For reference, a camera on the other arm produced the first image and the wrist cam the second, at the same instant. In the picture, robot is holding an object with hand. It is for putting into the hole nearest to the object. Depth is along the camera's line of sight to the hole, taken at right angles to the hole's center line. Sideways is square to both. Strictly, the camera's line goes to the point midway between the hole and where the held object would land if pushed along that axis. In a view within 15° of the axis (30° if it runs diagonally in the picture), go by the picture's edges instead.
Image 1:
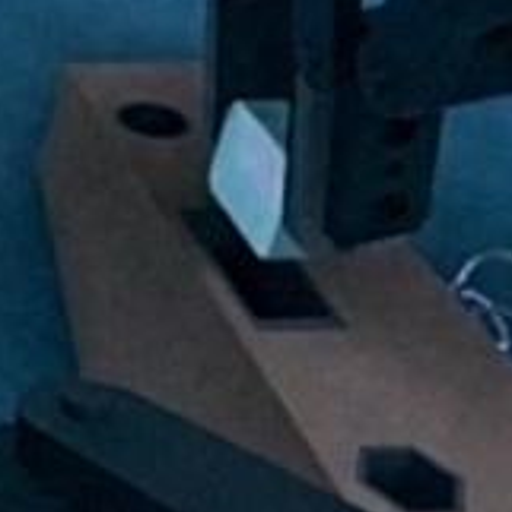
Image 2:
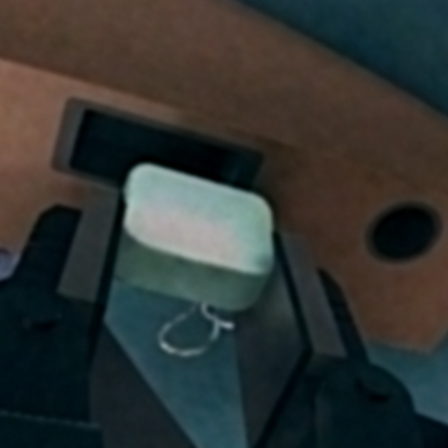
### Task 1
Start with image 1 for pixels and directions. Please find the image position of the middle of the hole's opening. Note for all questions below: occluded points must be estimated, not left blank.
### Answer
[256, 265]

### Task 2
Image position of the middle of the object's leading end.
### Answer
[258, 221]

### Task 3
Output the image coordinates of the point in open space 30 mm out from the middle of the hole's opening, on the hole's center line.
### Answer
[295, 129]

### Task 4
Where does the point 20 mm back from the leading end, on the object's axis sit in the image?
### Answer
[283, 135]

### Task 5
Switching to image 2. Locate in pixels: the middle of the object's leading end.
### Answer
[195, 199]

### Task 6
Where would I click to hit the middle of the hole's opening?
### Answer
[155, 161]

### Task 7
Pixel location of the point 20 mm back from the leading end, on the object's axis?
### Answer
[190, 271]

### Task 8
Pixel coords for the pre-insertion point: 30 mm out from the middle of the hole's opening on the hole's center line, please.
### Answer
[142, 270]

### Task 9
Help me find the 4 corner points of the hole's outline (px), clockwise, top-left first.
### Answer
[84, 106], [246, 154], [220, 210], [67, 167]

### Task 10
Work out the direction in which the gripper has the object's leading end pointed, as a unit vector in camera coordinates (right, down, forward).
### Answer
[0.07, -0.57, 0.82]

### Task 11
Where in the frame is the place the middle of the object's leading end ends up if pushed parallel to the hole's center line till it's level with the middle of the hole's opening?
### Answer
[195, 188]

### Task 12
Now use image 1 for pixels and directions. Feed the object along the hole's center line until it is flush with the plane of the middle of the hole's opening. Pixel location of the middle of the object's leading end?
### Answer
[254, 236]

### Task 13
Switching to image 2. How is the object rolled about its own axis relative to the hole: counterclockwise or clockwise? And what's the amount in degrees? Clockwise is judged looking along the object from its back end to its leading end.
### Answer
Counterclockwise, 1 deg

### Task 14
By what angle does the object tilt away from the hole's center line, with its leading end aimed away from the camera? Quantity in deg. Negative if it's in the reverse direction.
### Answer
1

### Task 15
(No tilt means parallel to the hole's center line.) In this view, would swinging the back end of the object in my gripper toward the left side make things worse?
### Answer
Yes

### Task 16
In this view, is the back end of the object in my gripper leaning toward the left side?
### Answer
Yes

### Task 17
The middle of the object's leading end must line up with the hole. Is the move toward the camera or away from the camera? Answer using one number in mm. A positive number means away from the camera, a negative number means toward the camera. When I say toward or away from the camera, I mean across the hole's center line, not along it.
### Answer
-5.7

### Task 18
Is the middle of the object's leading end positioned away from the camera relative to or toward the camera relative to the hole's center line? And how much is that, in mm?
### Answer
Away, 5.7 mm

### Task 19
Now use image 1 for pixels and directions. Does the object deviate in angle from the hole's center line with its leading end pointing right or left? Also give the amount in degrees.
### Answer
0 deg
